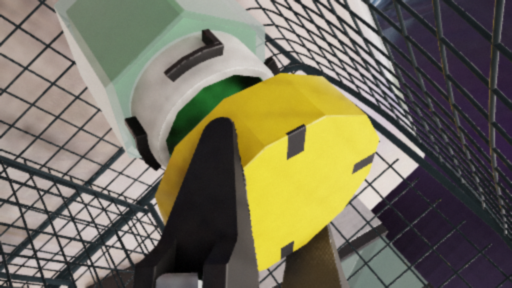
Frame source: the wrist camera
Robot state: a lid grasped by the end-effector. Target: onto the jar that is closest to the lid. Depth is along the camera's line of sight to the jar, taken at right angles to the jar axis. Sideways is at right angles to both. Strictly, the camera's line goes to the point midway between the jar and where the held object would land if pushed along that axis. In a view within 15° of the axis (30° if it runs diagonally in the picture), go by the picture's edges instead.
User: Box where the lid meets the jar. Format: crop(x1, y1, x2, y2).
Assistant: crop(120, 28, 380, 288)
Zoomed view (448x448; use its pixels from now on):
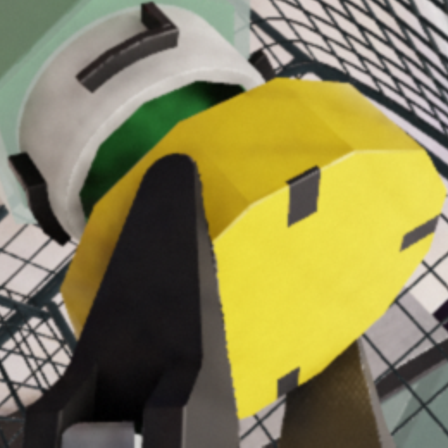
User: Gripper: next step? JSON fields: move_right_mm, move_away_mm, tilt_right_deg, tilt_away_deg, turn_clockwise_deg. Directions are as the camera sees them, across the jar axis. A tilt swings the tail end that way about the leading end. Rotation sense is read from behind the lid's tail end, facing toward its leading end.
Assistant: {"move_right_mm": -0.5, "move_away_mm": 0.8, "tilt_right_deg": 0, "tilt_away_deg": 0, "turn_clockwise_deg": 0}
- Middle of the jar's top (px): (178, 170)
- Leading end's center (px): (232, 231)
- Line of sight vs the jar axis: 52.7°
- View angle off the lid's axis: 58.8°
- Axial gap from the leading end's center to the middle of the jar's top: 17.8 mm
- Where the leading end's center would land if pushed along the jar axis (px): (179, 167)
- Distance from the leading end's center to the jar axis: 0.9 mm
